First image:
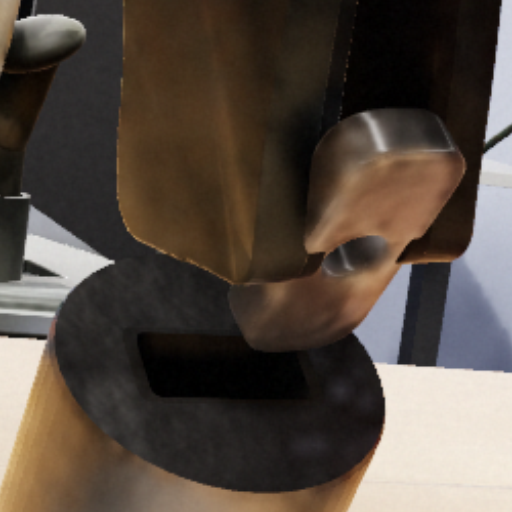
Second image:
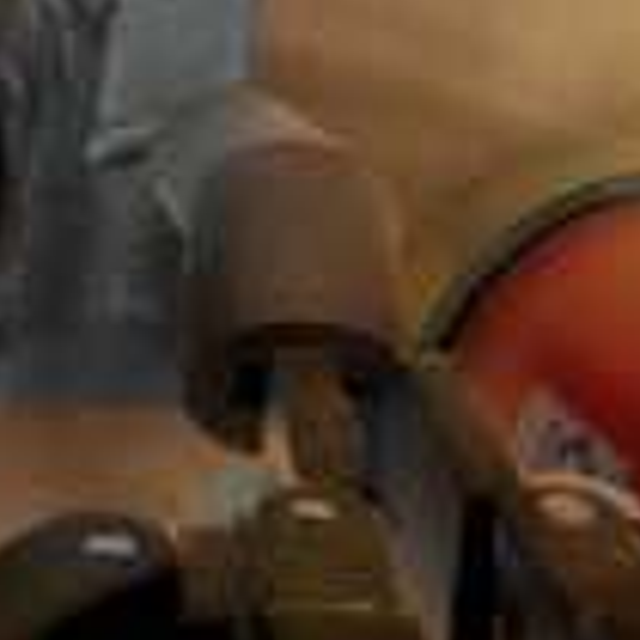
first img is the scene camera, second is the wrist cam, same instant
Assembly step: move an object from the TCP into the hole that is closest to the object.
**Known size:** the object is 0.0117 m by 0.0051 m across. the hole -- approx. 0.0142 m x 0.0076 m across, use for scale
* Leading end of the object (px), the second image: (339, 405)
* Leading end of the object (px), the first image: (280, 329)
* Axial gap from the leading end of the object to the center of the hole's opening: 2.4 mm

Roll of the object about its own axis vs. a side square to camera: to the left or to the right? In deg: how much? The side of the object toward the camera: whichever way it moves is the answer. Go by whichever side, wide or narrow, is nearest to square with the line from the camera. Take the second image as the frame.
Right, 11°
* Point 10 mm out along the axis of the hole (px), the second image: (298, 457)
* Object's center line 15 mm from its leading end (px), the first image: (354, 216)
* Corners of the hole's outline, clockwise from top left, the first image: (133, 331), (290, 337), (313, 400), (153, 396)
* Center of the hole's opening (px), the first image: (224, 366)
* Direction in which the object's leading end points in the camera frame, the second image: [0.00, -0.87, 0.50]

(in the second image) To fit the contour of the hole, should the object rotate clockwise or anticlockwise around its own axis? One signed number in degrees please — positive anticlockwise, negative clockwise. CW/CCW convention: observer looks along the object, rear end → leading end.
-12
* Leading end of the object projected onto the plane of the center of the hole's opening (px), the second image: (338, 390)
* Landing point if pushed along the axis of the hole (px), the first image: (272, 349)
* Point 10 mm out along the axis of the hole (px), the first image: (258, 278)
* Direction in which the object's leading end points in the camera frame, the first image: [-0.47, 0.61, 0.64]

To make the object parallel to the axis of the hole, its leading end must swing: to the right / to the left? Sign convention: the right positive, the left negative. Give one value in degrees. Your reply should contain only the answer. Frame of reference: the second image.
1
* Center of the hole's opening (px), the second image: (295, 394)

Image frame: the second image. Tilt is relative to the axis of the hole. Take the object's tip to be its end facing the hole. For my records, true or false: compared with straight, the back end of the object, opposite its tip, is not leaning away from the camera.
False
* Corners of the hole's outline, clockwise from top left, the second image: (251, 366), (358, 385), (338, 420), (233, 402)

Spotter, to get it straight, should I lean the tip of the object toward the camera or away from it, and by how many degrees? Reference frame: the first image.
Toward the camera, 6°

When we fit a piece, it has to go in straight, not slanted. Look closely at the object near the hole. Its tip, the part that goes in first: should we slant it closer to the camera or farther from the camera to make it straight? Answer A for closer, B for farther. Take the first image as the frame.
A
